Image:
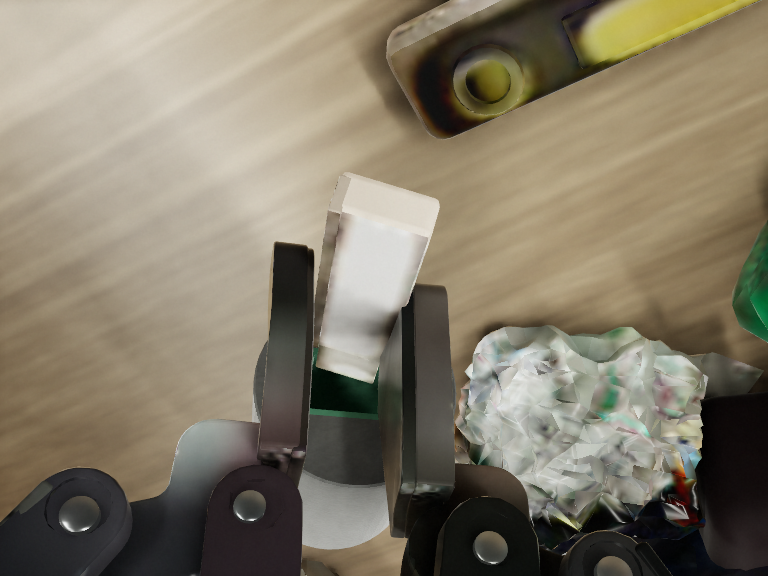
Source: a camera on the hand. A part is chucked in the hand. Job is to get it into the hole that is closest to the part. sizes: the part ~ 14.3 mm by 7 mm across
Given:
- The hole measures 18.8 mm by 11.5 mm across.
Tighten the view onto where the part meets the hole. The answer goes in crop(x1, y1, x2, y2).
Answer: crop(160, 200, 430, 470)
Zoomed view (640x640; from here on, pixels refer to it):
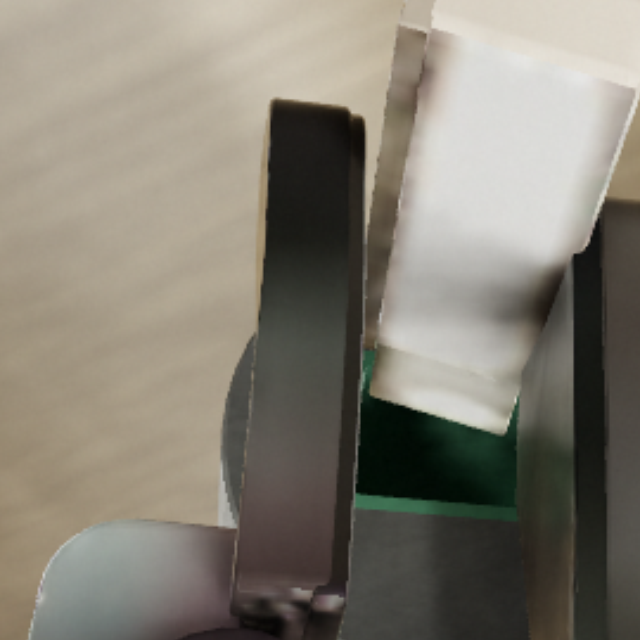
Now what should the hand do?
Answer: Roll the part 11° anticlockwise, as seen from its rear end. Move the part 2.9 mm to the right. Then slide it straight in.
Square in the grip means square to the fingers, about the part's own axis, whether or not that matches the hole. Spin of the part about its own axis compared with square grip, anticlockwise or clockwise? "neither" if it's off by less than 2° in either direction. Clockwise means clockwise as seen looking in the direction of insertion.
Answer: Clockwise
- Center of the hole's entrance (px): (466, 441)
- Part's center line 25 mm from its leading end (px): (477, 259)
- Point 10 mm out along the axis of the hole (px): (480, 395)
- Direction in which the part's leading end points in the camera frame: [-0.13, 0.45, 0.88]
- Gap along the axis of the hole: 7.5 mm
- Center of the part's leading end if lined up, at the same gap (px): (476, 407)
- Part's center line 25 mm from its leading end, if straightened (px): (480, 256)
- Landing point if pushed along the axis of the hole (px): (434, 426)
